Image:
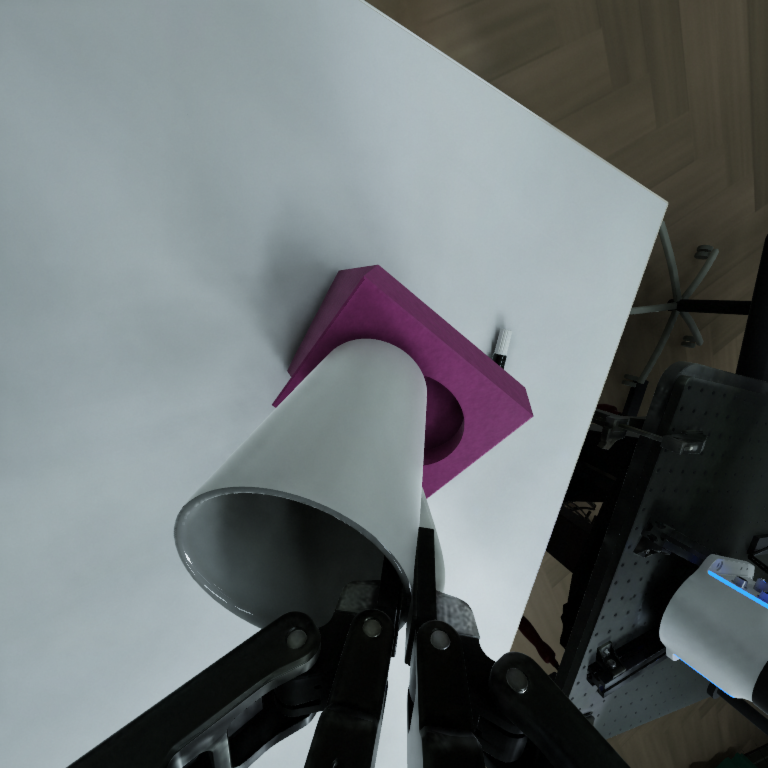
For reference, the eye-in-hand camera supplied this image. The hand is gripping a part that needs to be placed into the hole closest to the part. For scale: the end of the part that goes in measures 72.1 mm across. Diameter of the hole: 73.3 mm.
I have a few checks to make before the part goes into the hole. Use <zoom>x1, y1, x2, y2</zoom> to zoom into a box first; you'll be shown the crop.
<zoom>140, 240, 600, 700</zoom>
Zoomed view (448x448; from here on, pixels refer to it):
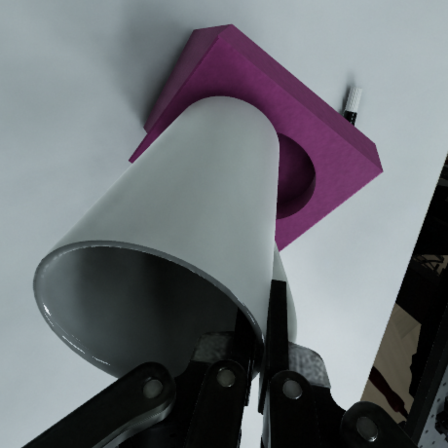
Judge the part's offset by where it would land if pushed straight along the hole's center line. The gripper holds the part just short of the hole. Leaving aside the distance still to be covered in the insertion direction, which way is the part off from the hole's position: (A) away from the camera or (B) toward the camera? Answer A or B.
B
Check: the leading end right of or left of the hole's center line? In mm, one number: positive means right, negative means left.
-29.3
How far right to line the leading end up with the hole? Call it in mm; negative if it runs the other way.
+29.3
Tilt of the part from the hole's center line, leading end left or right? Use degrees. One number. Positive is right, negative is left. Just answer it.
-1
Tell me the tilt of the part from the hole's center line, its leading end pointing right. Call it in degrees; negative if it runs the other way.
-1
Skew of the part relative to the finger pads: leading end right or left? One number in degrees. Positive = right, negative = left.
+4
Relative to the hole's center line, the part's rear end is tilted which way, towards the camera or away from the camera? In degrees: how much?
2 deg away
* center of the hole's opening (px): [260, 177]
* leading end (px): [225, 145]
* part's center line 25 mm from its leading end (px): [216, 166]
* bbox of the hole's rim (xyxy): [209, 128, 315, 220]
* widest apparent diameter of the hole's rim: 108 px
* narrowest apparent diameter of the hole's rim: 89 px
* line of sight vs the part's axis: 33 deg
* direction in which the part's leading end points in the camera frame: [0.20, -0.49, 0.85]
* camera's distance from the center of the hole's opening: 24.4 cm
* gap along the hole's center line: 4.5 mm
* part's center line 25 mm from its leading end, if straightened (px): [216, 165]
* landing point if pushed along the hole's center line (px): [227, 142]
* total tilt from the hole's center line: 2 deg
